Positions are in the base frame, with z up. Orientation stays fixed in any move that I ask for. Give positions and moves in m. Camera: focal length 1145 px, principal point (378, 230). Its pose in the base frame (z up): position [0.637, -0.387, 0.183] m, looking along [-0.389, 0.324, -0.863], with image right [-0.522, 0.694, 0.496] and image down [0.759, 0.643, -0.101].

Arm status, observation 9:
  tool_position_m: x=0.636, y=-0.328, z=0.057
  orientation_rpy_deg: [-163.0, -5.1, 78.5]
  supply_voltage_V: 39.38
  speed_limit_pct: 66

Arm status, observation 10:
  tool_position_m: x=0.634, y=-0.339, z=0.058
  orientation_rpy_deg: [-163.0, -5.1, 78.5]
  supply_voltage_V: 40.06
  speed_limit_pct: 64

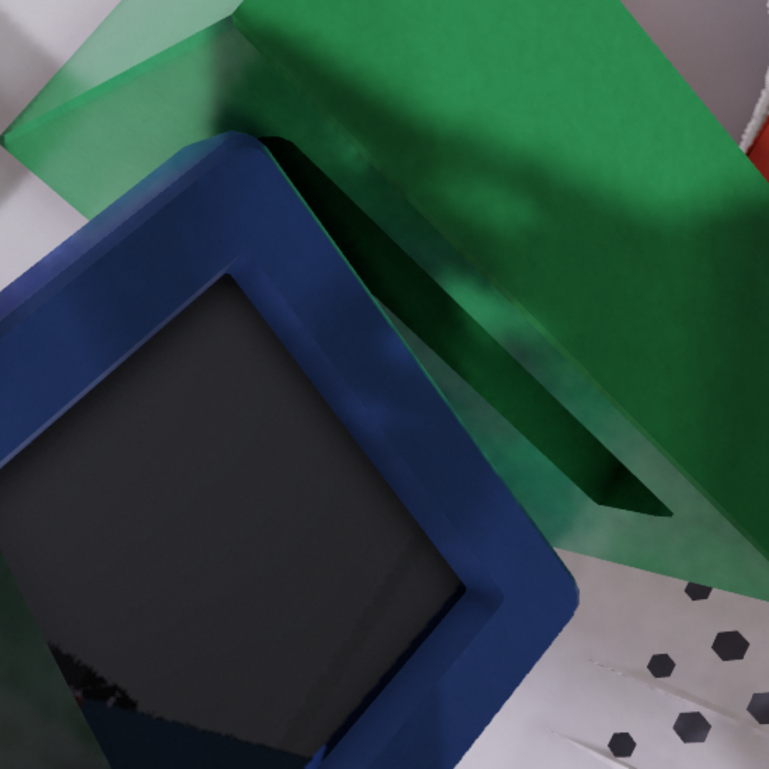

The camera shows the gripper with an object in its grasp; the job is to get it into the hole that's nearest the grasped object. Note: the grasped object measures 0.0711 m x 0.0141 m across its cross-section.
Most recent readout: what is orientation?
[-163.0, -5.1, 78.5]

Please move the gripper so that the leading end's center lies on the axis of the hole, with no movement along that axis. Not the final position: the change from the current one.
x=0.000, y=0.004, z=0.000
